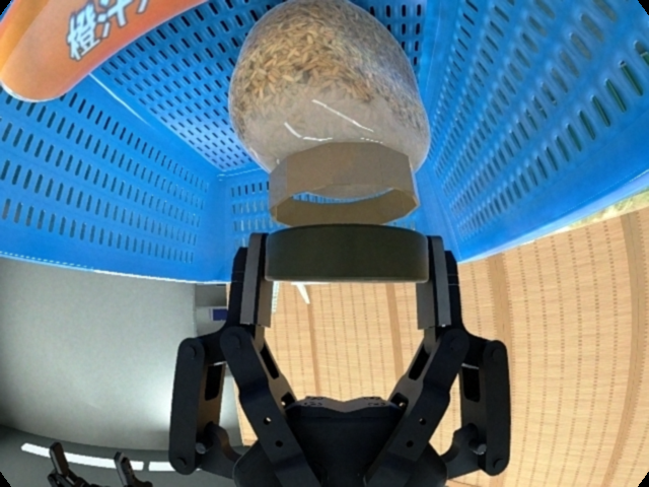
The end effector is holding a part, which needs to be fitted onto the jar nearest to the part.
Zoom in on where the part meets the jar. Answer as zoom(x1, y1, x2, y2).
zoom(170, 60, 490, 380)
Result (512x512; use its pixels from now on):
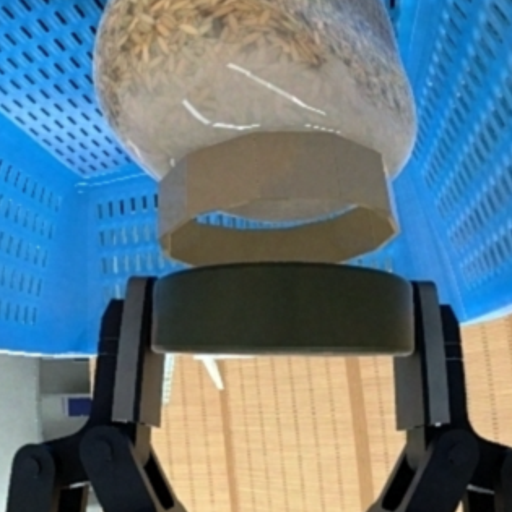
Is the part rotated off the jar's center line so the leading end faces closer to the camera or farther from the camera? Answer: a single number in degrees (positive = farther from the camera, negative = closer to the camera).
-2
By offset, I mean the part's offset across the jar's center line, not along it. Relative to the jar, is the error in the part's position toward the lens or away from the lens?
Away from the lens
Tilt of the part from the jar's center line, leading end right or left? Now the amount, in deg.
right, 5 deg
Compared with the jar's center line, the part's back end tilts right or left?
left
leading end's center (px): (283, 287)
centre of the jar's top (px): (280, 244)
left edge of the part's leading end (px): (159, 287)
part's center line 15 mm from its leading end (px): (282, 346)
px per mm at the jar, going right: 4.1
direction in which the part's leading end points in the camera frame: [0.02, -0.99, 0.15]
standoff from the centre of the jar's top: 9.1 mm
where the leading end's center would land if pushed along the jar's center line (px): (280, 253)
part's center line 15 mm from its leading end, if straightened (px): (287, 345)
